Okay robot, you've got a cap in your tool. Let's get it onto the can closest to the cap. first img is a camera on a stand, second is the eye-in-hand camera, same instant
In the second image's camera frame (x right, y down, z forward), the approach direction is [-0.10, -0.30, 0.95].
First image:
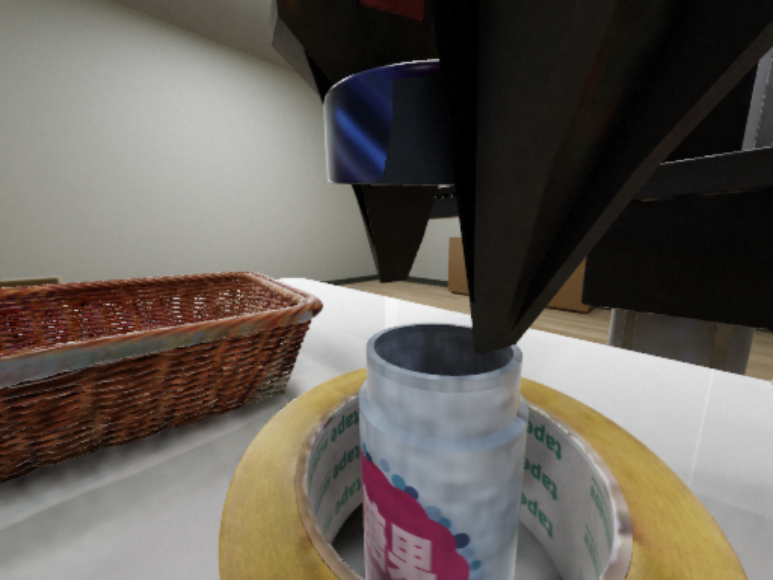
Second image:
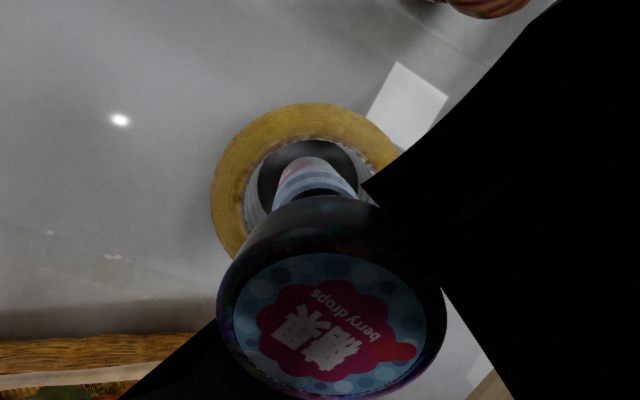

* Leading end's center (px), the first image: [431, 183]
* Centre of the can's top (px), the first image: [440, 344]
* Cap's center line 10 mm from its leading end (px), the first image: [434, 137]
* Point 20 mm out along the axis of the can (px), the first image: [442, 269]
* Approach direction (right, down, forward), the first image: [0.01, 0.98, 0.18]
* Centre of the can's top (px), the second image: [319, 227]
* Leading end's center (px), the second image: [329, 278]
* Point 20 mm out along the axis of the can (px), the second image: [325, 249]
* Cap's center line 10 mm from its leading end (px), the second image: [328, 307]
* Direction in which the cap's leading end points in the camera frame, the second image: [0.07, -0.37, 0.93]
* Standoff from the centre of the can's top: 41 mm
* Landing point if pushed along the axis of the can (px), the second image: [316, 221]
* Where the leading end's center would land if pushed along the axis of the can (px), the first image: [429, 344]
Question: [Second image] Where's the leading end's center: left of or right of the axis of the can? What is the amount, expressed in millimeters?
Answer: 1 mm left
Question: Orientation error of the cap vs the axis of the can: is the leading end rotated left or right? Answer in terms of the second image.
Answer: Right
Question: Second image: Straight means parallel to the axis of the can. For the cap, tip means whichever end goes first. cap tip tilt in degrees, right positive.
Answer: 10
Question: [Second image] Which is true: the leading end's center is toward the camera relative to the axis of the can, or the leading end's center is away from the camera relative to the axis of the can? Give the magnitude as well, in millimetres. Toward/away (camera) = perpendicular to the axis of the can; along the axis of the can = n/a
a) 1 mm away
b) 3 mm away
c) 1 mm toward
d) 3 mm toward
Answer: d
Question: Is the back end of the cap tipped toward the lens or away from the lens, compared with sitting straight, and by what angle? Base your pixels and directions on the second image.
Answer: Away from the lens, 2°
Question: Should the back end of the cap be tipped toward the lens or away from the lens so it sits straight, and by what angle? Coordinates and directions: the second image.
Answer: Toward the lens, 2°
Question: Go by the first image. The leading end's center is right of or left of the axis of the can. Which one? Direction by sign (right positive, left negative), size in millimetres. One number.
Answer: -3
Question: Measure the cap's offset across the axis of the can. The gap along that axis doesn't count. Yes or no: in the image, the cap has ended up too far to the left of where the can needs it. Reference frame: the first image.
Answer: Yes
